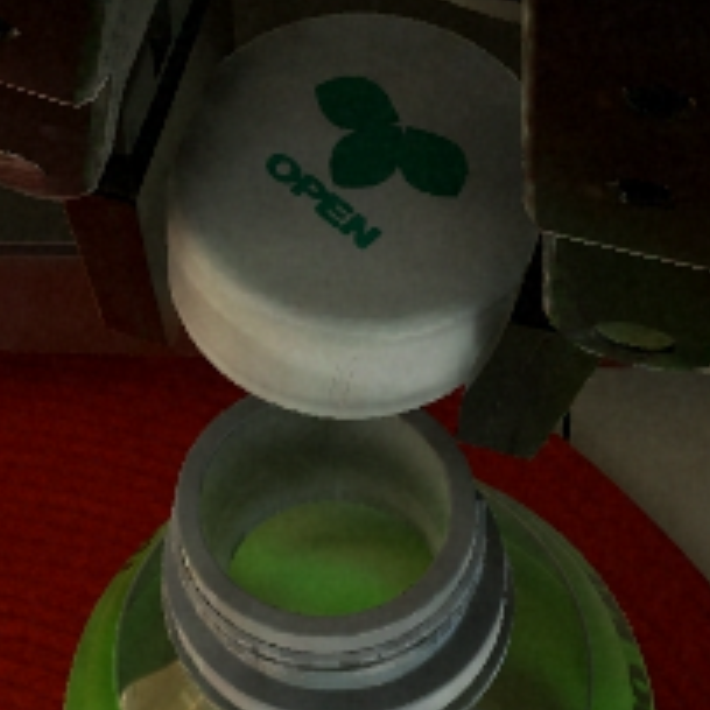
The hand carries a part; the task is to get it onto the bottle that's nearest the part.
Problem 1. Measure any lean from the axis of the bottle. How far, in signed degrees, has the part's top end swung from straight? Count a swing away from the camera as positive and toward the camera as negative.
-8°
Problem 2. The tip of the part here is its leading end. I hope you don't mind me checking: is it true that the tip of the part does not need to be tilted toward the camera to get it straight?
No
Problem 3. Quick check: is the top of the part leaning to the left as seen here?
No.
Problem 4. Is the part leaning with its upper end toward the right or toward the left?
Its upper end is leaning toward the right.
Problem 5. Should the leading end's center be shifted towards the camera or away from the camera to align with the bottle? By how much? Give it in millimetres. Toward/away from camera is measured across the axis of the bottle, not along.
towards, 17.8 mm
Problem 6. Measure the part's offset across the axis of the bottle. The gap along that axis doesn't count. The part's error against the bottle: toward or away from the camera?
Away
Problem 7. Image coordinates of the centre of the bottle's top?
[321, 500]
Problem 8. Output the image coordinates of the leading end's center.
[341, 263]
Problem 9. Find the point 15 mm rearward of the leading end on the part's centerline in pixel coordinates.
[357, 177]
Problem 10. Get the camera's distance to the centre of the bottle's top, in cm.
14.8 cm
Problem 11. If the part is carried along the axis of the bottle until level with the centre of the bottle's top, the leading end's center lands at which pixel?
[345, 324]
